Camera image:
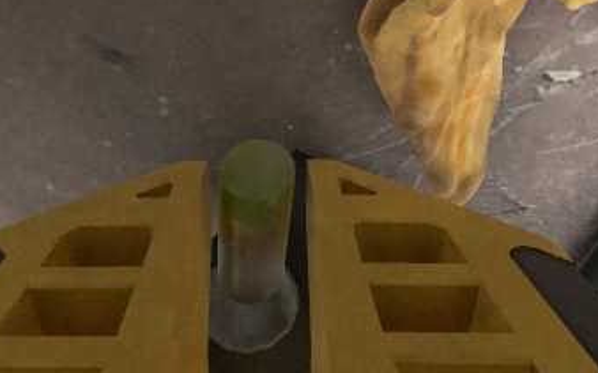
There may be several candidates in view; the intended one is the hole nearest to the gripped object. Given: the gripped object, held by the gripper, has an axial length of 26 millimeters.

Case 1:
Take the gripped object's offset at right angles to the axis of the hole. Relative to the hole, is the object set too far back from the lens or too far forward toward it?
Too far back from the lens, 3.3 mm.

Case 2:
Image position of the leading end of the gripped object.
(250, 271)

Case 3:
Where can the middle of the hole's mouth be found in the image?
(248, 299)

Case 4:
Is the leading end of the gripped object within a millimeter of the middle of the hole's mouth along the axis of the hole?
No

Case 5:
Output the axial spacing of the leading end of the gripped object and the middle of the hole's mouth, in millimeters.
2.8

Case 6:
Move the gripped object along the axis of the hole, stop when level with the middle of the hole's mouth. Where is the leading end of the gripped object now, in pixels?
(250, 280)
